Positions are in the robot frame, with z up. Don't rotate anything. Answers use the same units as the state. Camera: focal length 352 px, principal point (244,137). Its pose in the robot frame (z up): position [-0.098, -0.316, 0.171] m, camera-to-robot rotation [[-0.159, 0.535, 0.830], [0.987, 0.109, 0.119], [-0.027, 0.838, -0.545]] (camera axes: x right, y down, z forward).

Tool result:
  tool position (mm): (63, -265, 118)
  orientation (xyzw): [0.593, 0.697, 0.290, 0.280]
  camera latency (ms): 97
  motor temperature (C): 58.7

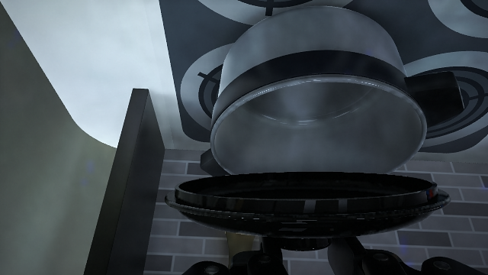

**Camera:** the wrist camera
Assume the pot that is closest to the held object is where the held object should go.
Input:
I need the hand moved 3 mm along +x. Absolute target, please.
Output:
(66, -265, 118)

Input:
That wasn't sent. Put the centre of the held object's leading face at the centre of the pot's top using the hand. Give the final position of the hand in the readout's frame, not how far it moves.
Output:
(88, -247, 84)
